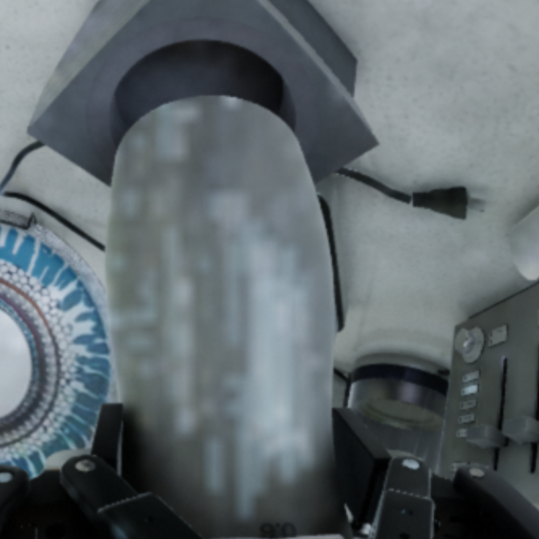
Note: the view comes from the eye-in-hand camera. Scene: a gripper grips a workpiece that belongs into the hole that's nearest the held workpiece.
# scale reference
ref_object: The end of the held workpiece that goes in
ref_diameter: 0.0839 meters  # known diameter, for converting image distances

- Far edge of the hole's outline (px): (211,194)
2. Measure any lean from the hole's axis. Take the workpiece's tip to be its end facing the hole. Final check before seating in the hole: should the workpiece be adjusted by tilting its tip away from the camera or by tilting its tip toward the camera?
It should be adjusted by tilting its tip 11° away from the camera.
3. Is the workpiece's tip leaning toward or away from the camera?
It's leaning toward the camera.
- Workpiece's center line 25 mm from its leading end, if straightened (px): (212,198)
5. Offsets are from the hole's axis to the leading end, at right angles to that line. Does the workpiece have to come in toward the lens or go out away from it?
in
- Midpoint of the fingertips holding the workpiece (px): (224,423)
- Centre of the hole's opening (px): (203,124)
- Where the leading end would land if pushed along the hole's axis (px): (205,135)
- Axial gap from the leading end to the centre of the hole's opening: 23.2 mm
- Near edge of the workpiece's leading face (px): (200,93)
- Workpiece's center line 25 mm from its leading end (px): (212,206)
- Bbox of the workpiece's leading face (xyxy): [118, 93, 297, 217]
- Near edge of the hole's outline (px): (191,40)
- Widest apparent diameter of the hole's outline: 186 px
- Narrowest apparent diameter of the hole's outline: 155 px
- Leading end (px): (208,162)
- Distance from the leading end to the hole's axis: 6.1 mm
